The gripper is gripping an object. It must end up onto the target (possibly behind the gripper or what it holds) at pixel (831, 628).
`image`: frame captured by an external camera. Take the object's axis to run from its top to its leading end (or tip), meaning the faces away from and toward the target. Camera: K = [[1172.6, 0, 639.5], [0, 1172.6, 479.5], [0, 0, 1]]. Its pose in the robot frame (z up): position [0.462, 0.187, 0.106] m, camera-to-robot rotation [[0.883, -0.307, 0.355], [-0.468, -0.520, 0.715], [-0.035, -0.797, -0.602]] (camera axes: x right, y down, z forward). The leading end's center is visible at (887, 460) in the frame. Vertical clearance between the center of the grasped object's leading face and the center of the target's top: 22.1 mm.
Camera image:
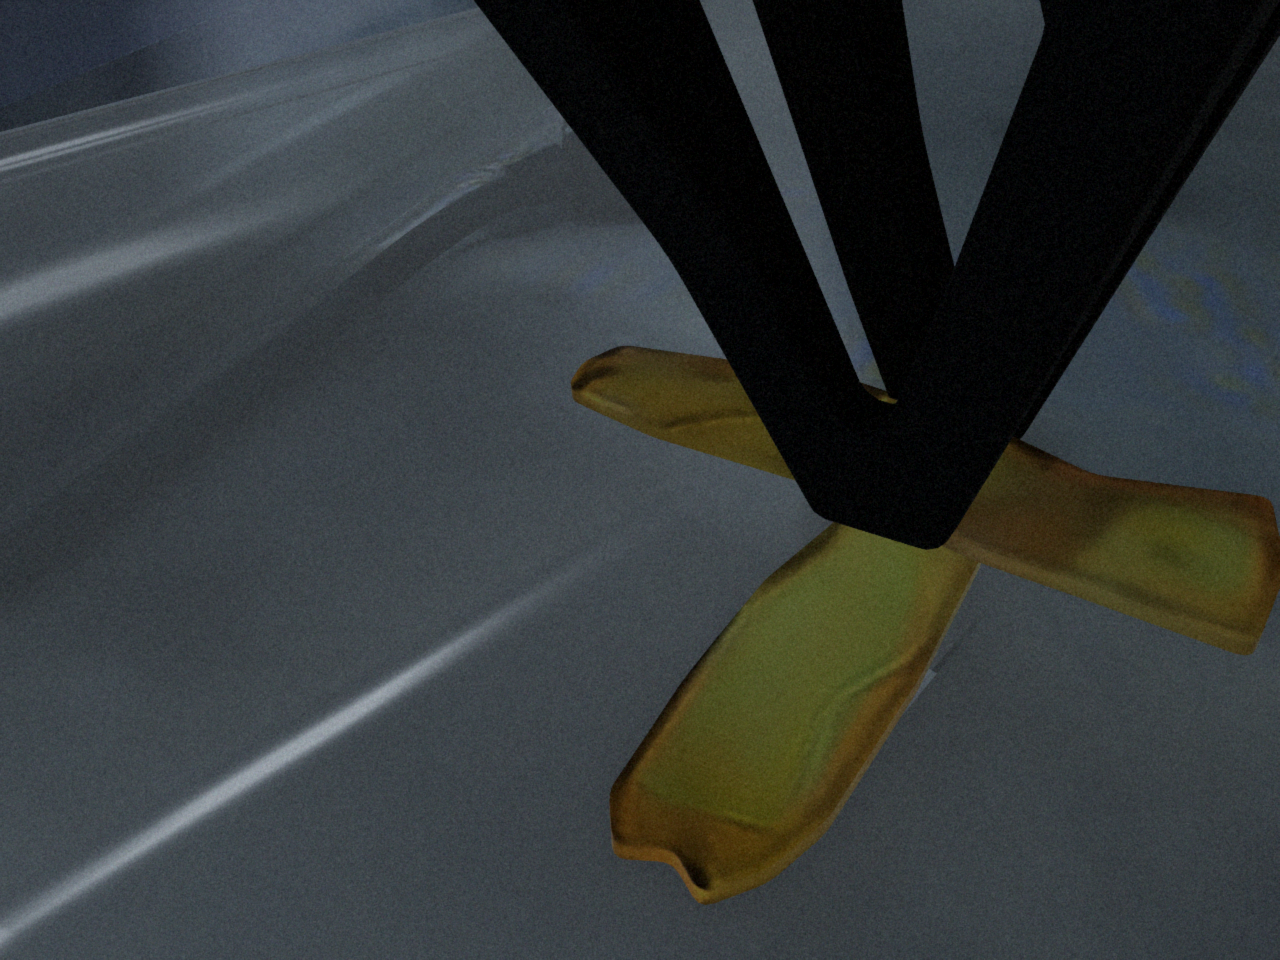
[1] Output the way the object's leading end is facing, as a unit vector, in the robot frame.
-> [0.02, -0.01, -1.00]
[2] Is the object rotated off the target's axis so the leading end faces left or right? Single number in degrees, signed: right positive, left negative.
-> +1
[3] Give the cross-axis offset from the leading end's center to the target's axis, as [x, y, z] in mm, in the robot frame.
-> [-6.3, -0.7, 0.0]
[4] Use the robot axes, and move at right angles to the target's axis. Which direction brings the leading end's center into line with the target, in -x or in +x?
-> -x
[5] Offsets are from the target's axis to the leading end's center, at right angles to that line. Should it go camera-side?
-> Yes.
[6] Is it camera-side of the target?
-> No.
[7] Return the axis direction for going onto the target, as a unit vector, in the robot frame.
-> [0.00, 0.00, -1.00]
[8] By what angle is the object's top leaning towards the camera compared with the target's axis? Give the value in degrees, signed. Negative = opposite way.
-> 0
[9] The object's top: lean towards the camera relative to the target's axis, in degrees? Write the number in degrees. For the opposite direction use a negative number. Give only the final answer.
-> 0
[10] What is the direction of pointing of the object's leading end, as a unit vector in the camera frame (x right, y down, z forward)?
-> [0.06, 0.80, 0.60]
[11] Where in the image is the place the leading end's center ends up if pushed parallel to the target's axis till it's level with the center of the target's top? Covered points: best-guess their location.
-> (870, 607)
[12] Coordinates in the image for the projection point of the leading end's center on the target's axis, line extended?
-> (843, 481)
